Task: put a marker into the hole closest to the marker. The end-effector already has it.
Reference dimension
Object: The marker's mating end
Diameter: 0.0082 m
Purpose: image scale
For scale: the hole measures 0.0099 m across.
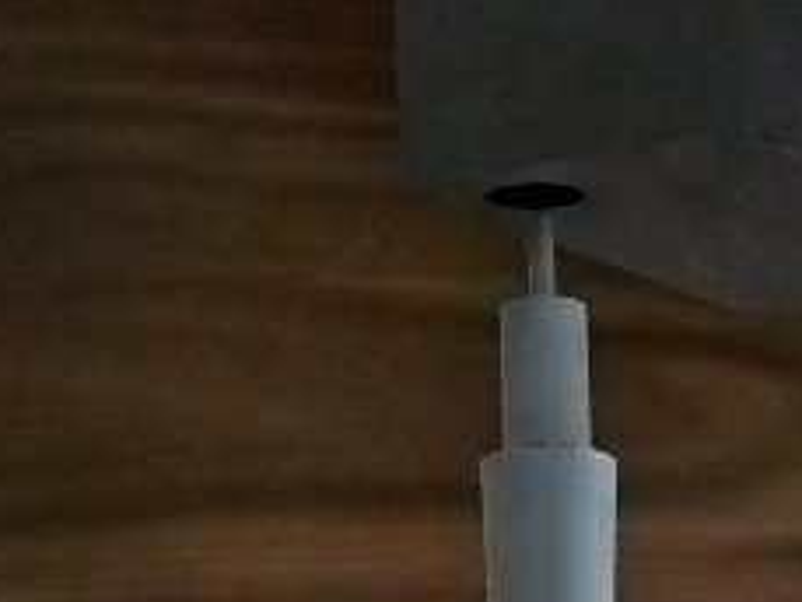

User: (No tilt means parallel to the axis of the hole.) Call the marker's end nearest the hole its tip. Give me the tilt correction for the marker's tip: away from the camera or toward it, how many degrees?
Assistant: Toward the camera, 5.8°

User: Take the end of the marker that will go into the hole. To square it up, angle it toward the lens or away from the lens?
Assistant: Toward the lens

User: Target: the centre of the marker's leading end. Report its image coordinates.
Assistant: (539, 211)

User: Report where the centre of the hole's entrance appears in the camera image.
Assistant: (534, 196)

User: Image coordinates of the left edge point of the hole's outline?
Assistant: (483, 197)

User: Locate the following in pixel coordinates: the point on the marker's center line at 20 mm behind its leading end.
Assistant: (545, 407)

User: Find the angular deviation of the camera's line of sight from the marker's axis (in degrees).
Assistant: 69.8

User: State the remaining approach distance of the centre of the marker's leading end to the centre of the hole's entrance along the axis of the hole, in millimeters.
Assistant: 1 mm

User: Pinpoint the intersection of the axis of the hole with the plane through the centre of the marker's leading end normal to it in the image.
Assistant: (535, 206)

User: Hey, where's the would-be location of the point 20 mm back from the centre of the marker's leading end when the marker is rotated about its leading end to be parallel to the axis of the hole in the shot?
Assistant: (545, 411)

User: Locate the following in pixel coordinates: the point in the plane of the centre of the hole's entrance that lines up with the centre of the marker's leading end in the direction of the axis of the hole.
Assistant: (538, 201)
